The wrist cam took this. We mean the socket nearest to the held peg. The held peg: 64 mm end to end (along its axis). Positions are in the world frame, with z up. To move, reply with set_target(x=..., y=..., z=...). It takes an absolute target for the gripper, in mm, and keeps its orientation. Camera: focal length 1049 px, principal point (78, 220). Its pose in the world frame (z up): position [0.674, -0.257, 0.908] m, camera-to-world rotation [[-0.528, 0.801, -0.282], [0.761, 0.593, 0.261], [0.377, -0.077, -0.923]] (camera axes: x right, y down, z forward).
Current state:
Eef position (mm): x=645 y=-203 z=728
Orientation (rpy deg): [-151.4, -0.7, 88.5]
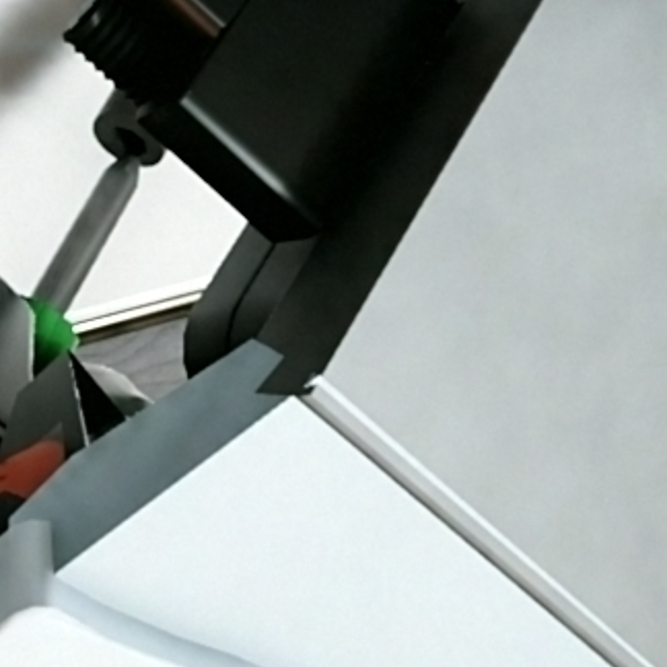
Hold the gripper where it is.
set_target(x=645, y=-203, z=728)
